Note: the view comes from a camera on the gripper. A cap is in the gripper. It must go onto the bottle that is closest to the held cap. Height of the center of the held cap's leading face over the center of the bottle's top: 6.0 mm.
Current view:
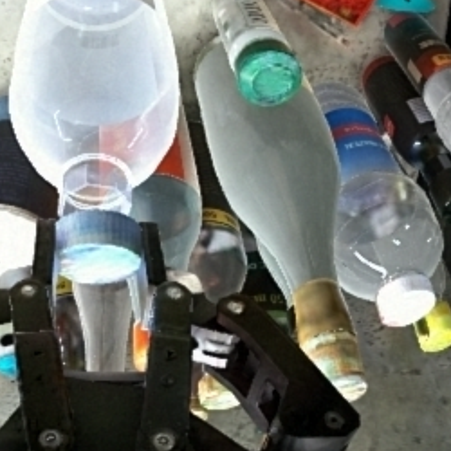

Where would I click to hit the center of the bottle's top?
x=94, y=209
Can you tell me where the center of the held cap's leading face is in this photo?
x=97, y=232
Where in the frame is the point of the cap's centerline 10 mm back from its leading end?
x=97, y=256
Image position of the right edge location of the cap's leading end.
x=141, y=232
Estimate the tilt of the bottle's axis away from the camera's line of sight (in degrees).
46
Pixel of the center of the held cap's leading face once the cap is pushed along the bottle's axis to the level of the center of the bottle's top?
x=97, y=220
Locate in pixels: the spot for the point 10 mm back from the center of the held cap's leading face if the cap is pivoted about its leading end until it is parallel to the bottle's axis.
x=97, y=252
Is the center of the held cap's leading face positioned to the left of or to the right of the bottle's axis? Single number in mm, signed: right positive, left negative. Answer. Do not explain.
1.0
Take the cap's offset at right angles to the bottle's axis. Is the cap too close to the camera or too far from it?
Too far
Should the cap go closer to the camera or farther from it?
Closer
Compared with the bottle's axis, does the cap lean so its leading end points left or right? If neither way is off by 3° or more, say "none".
none
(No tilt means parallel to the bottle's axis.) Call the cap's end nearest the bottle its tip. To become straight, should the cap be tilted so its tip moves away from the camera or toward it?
It should be tilted so its tip moves away from the camera.
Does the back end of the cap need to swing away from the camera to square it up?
No
